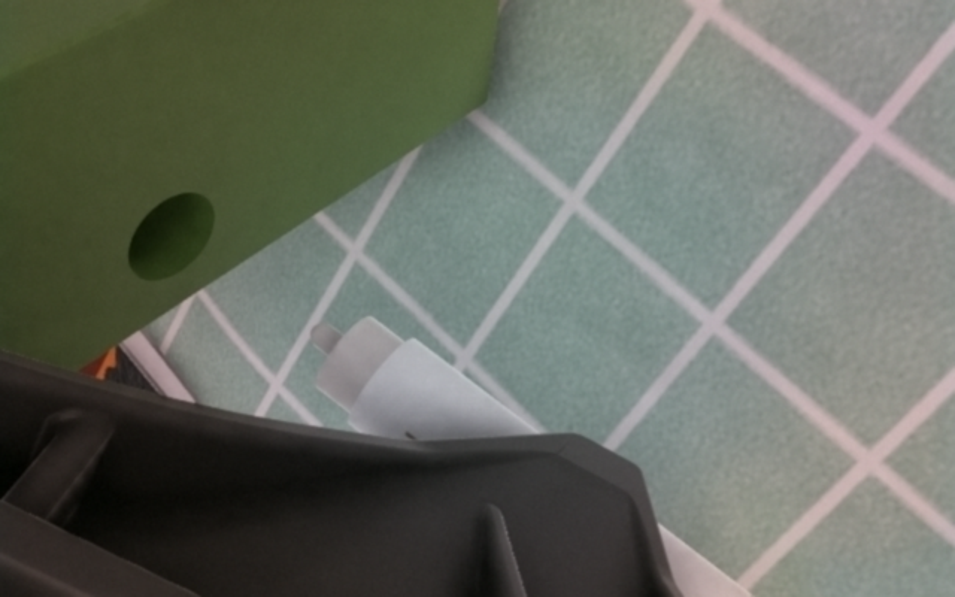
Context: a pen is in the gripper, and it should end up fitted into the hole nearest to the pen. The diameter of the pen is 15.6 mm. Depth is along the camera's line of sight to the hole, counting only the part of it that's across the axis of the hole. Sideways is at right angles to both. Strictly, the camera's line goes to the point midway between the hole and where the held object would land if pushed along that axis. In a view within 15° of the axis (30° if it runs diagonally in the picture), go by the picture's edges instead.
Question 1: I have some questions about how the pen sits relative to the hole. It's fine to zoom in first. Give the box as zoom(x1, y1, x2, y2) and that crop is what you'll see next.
zoom(0, 137, 460, 597)
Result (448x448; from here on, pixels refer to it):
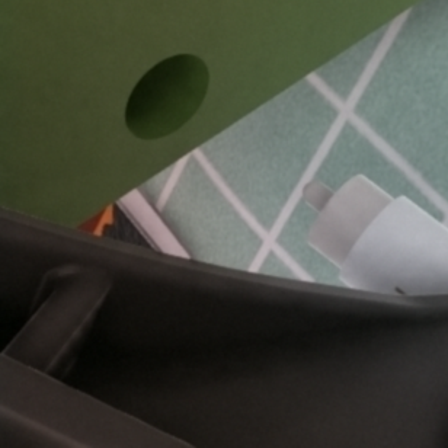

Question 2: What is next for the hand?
Swing the pen's back end 12 deg toward the viewer, pivoting on its leading end. Shift the pen 2.9 mm toward the bottom of the picture and 1.9 mm away from the viewer. Then push it straight in.
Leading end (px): [304, 185]
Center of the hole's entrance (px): [168, 97]
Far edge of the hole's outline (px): [192, 116]
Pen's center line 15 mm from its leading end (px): [381, 244]
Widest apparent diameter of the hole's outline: 102 px
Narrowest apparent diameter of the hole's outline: 64 px
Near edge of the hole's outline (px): [142, 76]
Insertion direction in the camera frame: [-0.75, -0.55, 0.37]
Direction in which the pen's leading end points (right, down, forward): [-0.79, -0.58, 0.17]
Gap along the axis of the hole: 31.1 mm
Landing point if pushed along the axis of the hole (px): [174, 79]
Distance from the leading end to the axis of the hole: 3.5 mm
